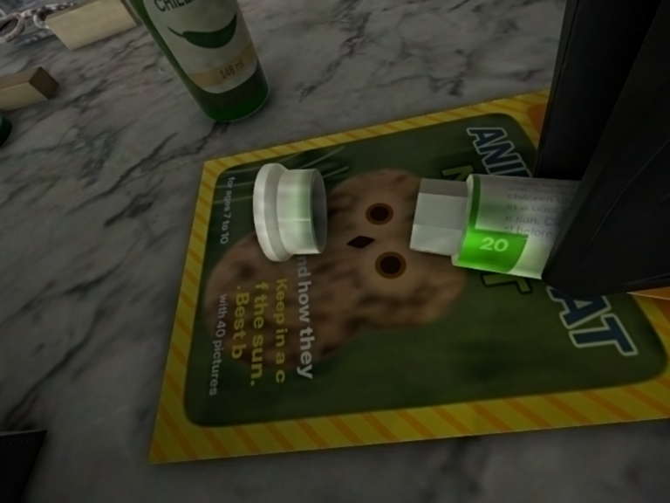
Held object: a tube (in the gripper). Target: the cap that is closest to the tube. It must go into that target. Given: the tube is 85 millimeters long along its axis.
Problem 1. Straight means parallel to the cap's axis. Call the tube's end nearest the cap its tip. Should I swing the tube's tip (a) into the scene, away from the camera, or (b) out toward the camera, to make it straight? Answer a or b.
b
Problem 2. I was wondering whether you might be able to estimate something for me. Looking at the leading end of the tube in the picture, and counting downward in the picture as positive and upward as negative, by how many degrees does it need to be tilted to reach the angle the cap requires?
+9°
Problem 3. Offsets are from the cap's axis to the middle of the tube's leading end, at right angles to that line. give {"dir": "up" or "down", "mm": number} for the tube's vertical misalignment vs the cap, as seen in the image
{"dir": "down", "mm": 2.4}
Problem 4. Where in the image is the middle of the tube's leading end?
[415, 215]
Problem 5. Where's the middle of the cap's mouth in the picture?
[320, 211]
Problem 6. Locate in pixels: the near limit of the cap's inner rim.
[312, 211]
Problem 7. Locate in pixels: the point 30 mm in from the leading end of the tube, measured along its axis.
[518, 227]
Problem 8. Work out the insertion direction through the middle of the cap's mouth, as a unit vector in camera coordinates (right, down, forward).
[-0.99, 0.02, 0.14]
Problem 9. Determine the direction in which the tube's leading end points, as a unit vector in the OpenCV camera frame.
[-0.94, -0.16, 0.29]
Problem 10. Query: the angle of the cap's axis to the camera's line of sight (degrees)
79 degrees
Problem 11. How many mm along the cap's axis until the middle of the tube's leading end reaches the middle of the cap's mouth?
32.0 mm
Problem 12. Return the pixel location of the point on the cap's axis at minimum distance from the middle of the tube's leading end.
[415, 208]
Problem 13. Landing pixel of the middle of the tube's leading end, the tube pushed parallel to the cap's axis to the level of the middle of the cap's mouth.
[320, 218]
